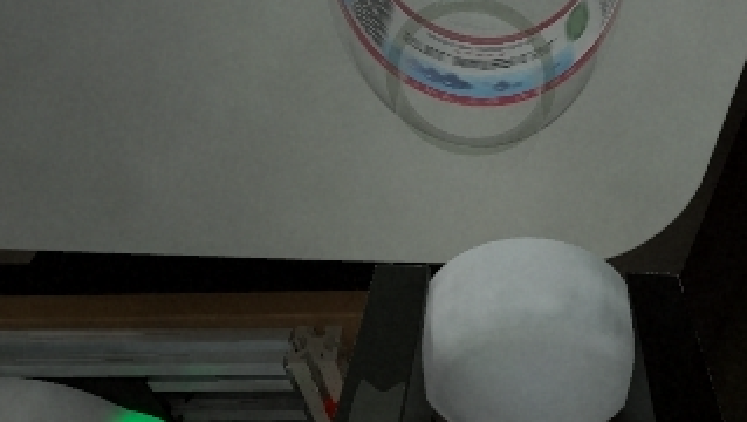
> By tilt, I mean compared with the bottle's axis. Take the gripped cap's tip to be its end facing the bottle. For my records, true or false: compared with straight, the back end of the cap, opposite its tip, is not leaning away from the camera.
True

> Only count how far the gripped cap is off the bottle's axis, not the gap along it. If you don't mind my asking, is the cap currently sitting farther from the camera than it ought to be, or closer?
farther

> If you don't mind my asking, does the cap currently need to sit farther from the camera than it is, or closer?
closer

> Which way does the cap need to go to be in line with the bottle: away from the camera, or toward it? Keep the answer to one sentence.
It needs to go toward the camera.

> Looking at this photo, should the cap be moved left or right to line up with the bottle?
It should be moved left.

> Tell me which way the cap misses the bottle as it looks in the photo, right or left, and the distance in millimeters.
Right, 8.7 millimeters
